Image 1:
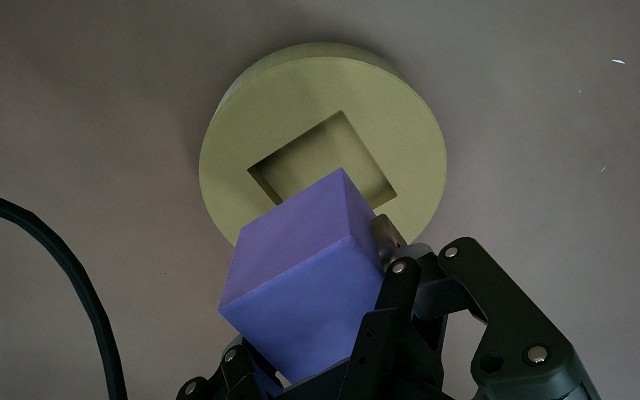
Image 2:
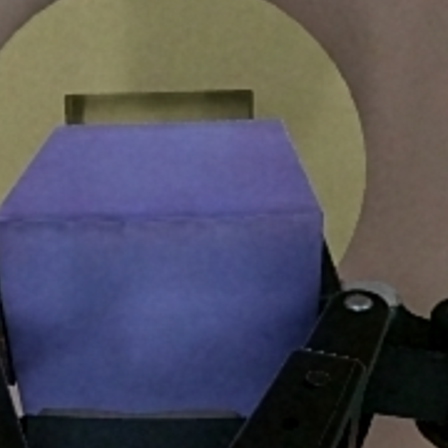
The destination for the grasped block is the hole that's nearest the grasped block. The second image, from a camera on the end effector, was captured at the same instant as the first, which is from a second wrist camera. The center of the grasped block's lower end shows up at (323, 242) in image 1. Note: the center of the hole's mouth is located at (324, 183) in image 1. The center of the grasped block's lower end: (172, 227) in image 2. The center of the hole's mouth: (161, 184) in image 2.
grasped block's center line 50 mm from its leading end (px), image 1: (326, 308)
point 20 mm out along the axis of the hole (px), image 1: (325, 200)
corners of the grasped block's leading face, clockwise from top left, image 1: (239, 228), (341, 165), (405, 255), (309, 306)
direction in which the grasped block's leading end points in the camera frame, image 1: [-0.01, -0.46, 0.89]
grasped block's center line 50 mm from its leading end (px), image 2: (163, 328)
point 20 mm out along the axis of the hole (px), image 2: (158, 203)
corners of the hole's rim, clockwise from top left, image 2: (63, 94), (253, 89), (252, 266), (76, 268)
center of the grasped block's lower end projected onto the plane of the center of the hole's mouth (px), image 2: (176, 172)
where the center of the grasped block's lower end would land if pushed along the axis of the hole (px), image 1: (320, 192)
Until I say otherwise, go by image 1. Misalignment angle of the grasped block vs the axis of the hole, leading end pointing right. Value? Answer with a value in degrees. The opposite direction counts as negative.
1
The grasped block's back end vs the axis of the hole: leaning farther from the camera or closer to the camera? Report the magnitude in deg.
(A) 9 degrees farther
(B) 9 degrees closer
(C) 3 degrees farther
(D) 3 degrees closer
D
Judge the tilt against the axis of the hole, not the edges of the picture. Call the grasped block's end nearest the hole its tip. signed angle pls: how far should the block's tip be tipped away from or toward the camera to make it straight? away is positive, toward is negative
-3°
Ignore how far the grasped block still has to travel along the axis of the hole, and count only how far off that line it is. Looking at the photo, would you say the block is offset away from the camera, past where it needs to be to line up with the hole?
Yes
